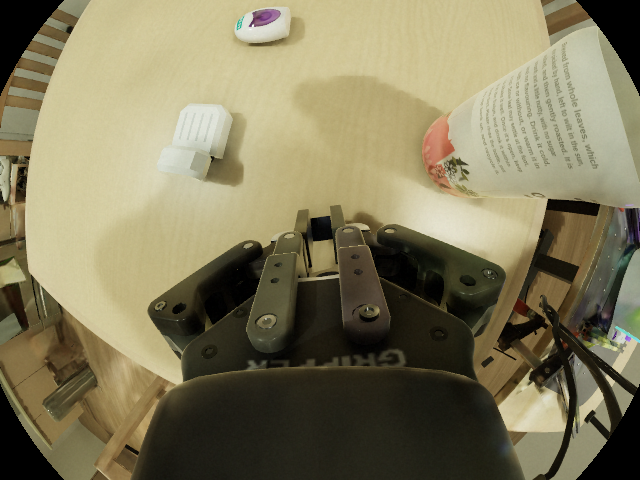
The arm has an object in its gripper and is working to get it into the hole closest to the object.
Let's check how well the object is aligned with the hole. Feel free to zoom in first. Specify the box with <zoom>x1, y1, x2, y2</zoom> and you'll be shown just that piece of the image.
<zoom>260, 190, 380, 310</zoom>
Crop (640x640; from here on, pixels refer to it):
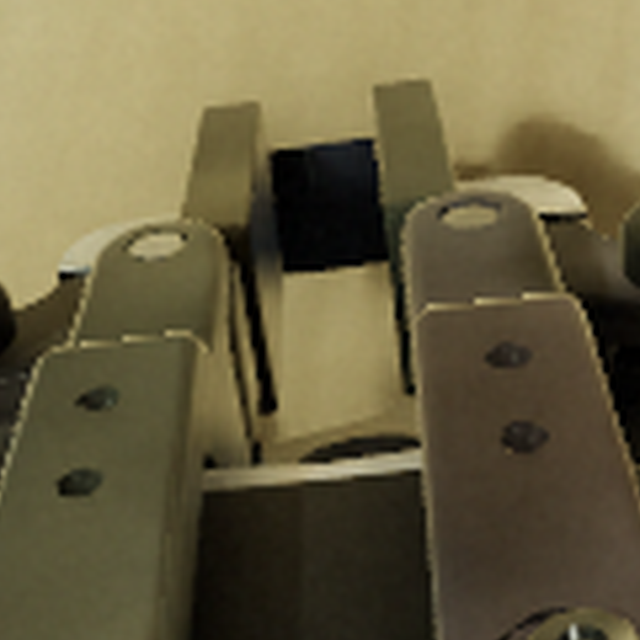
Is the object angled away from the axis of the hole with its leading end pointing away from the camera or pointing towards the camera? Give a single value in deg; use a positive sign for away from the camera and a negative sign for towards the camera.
-6.3
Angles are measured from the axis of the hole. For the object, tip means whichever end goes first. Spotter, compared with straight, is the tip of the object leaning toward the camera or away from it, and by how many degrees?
Toward the camera, 6.3°
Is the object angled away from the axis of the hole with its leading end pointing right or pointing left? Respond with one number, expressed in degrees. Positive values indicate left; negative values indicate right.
0.3
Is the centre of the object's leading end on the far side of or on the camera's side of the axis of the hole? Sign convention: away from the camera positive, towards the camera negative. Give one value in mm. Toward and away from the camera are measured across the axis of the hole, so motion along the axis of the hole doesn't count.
7.2
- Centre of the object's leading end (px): (342, 265)
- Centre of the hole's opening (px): (366, 456)
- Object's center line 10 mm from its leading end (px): (330, 183)
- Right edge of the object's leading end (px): (406, 256)
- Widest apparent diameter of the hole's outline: 140 px
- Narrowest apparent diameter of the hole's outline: 43 px
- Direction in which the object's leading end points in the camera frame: [0.14, 0.99, 0.05]
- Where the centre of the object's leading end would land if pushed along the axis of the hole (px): (366, 438)
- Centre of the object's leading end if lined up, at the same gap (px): (340, 276)
